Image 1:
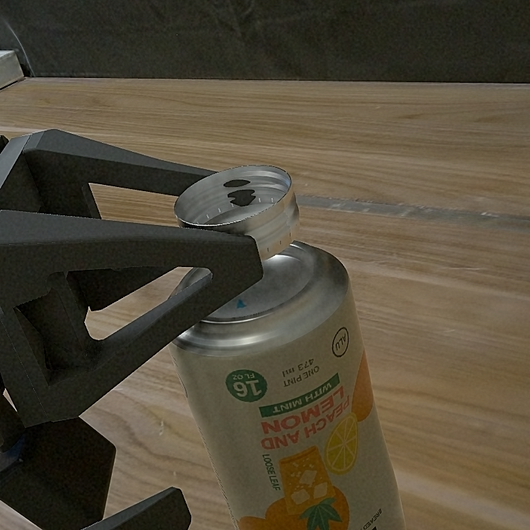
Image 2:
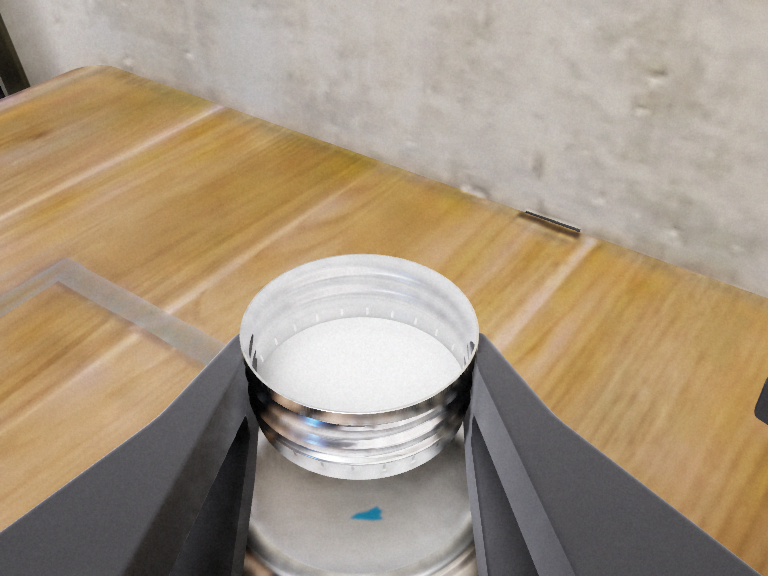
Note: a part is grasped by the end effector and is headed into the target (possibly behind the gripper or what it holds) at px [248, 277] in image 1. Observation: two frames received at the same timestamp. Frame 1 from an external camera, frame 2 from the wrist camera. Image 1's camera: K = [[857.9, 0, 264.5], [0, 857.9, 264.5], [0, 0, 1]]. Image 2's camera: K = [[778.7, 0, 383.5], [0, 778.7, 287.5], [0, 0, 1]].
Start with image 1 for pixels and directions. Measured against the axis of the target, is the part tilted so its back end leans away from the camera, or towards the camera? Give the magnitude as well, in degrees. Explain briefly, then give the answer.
Bottom at (245, 238)
10 mm back along its center line: (237, 212)
If it were straight, that would be at (237, 212)
The difference has a component of 0.3 px towards the camera
At about 1.35 px/mm, that's 0.3 / 1.35 = 0.2 mm
Its back end leans asin(0.2 / 10) = 1° that way, so its bottom points away from the camera
Answer: 1 degree towards

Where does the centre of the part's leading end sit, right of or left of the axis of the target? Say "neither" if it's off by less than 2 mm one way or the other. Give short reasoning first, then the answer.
Bottom at (245, 238), target at (248, 277)
Gap along the axis ≈ 14.9 mm
Pushed straight in, it lands at (256, 276)
Its miss has a component of 7.8 px right
Scale that way ≈ 2.97 px/mm
Offset = 7.8 / 2.97 = 2.6 mm
Answer: Right

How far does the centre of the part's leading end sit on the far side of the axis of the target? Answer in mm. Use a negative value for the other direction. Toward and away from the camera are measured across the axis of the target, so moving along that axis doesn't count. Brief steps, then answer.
Image 1: bottom at (245, 238), target at (248, 277)
Image 2: bottom at (361, 396), target at (361, 462)
Let g be the gap along the axis, d the offset away from image 1's camera, and s the offset to the right in image 1
s ≈ 2.6 mm
In image 1 it looks 12.5 mm out along the axis: 0.87 g + 0.5 d = 12.5
In image 2 it looks 0.6 mm across the axis (right is positive): -0.99 d - 0.1 s = 0.6
Solving: g = 14.9 mm, d = -0.9 mm
Answer: -0.9

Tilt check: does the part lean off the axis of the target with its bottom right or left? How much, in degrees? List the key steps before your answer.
Bottom at (245, 238)
10 mm back along its center line: (237, 212)
If it were straight, that would be at (237, 212)
The difference has a component of 0.0 px right
At about 3.11 px/mm, that's 0.0 / 3.11 = 0.0 mm
Its back end leans asin(0.0 / 10) = 0° that way
Answer: 0 degrees
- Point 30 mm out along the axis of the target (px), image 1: (225, 199)
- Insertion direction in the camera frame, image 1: [0.23, 0.84, 0.49]
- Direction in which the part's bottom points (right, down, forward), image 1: [0.23, 0.83, 0.51]
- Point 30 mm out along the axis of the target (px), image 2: (354, 344)
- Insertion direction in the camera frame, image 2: [0.02, 0.77, 0.63]
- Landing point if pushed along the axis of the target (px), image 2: (364, 450)

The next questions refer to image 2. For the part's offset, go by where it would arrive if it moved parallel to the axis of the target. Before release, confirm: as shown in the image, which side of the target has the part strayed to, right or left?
Right

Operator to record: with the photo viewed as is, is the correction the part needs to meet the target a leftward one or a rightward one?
Leftward
